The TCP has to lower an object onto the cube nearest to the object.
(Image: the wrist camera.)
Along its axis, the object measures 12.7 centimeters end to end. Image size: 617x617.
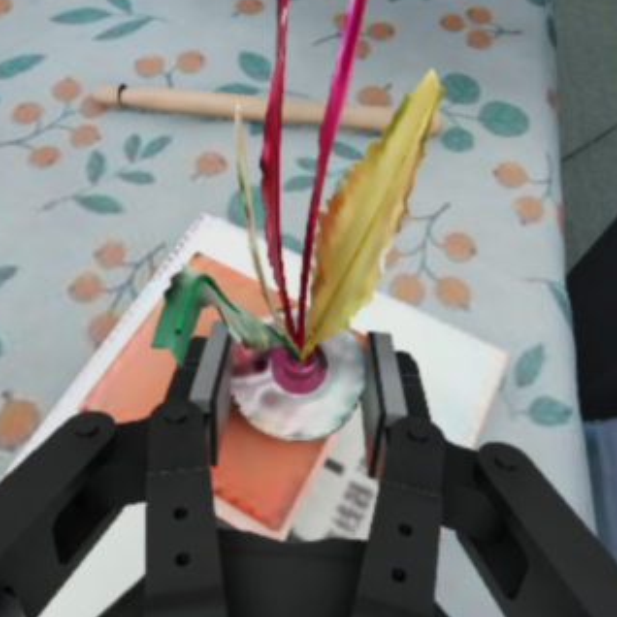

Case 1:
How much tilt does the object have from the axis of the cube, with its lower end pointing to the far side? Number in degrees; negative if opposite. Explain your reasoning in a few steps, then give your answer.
Lower end at (300, 378)
50 mm back along its center line: (307, 313)
If it were straight, that would be at (307, 305)
The difference has a component of 8.1 px to the near side
At about 3.83 px/mm, that's 8.1 / 3.83 = 2.1 mm
Its rear end leans asin(2.1 / 50) = 2° that way, so its lower end points to the far side
Answer: 2

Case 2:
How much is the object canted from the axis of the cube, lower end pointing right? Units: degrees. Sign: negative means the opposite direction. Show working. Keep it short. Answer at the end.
Lower end at (300, 378)
50 mm back along its center line: (307, 313)
If it were straight, that would be at (307, 305)
The difference has a component of 0.6 px left
At about 4.25 px/mm, that's 0.6 / 4.25 = 0.1 mm
Its rear end leans asin(0.1 / 50) = 0° that way
Answer: 0

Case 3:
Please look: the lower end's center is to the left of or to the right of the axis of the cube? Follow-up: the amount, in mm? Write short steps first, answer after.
Lower end at (300, 378), cube at (232, 373)
Gap along the axis ≈ 6.3 mm
Pushed straight on, it lands at (299, 385)
Its miss has a component of 66.8 px right
Scale that way ≈ 3.12 px/mm
Offset = 66.8 / 3.12 = 21.4 mm
Answer: 21.4 mm right

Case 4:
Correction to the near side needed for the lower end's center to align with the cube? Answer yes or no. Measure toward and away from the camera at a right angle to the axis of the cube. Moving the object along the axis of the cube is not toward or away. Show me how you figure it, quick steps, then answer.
Lower end at (300, 378), cube at (232, 373)
Gap along the axis ≈ 6.3 mm
Pushed straight on, it lands at (299, 385)
Its miss has a component of 16.0 px to the near side
Scale that way ≈ 2.97 px/mm
Offset = 16.0 / 2.97 = 5.4 mm
Answer: No
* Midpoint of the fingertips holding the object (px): (299, 362)
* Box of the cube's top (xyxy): [73, 248, 379, 533]
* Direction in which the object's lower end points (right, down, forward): [-0.02, 0.46, 0.89]
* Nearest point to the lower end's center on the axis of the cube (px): (230, 366)
